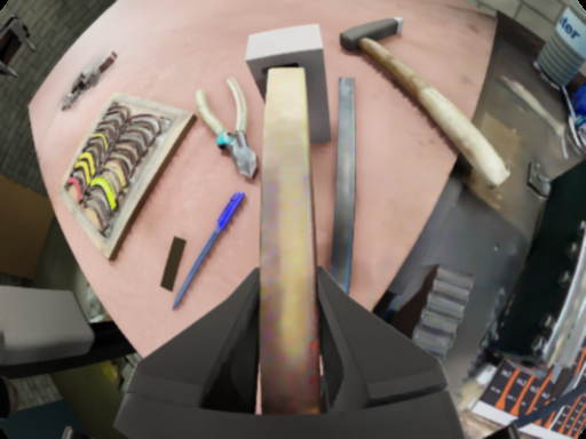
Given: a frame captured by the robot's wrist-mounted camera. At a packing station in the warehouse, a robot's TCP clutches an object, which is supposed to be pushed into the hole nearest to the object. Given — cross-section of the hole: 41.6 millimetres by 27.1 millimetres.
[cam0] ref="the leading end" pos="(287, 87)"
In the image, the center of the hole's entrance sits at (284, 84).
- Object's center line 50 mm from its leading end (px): (287, 138)
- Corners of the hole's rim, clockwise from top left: (260, 68), (297, 62), (305, 98), (273, 103)
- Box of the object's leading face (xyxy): [268, 66, 304, 106]
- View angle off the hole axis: 45°
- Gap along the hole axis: 8 mm
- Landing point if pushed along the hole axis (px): (287, 80)
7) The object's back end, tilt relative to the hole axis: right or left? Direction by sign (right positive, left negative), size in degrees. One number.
-1
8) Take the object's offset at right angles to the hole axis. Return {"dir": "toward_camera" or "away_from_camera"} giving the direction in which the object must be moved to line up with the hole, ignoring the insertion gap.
{"dir": "away_from_camera"}
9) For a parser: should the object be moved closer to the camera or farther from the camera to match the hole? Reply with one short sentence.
It should be moved farther from the camera.
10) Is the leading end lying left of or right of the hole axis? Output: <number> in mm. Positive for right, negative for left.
+2
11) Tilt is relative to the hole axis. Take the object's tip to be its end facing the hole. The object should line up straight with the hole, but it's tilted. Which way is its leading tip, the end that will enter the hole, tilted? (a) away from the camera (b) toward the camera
a
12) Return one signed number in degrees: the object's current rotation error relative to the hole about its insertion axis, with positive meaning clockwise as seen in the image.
10
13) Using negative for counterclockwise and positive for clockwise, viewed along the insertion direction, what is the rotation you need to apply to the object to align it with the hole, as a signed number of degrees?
-10°
